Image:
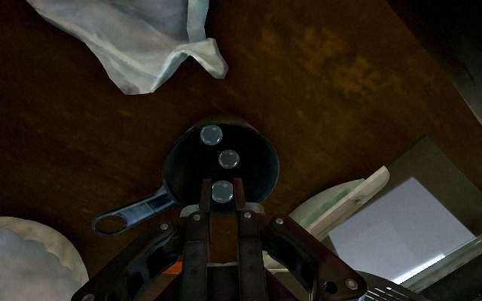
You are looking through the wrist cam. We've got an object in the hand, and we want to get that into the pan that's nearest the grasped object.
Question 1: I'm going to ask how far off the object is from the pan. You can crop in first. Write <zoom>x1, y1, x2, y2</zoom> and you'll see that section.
<zoom>100, 70, 280, 250</zoom>
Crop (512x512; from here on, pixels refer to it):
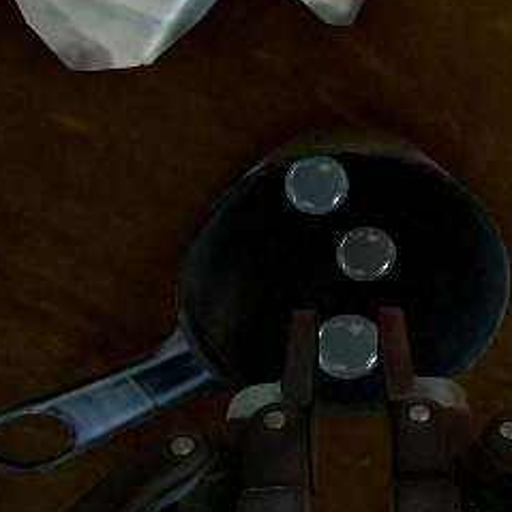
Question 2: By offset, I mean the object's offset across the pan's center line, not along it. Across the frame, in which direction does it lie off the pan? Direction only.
right
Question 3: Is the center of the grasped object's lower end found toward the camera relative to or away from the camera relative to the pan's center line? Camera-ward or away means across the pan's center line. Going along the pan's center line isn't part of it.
away
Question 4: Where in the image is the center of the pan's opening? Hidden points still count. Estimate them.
(344, 295)
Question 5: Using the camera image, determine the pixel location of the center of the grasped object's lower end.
(348, 339)
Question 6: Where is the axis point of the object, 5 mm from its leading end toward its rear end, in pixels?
(348, 350)
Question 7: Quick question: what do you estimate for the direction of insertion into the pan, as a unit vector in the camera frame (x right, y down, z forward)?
[-0.06, -0.49, 0.87]
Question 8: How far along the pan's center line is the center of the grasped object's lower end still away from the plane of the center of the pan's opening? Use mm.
6.0 mm
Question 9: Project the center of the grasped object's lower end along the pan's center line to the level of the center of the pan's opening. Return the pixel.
(348, 325)
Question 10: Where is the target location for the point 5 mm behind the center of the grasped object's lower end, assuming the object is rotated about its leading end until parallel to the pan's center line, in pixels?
(348, 350)
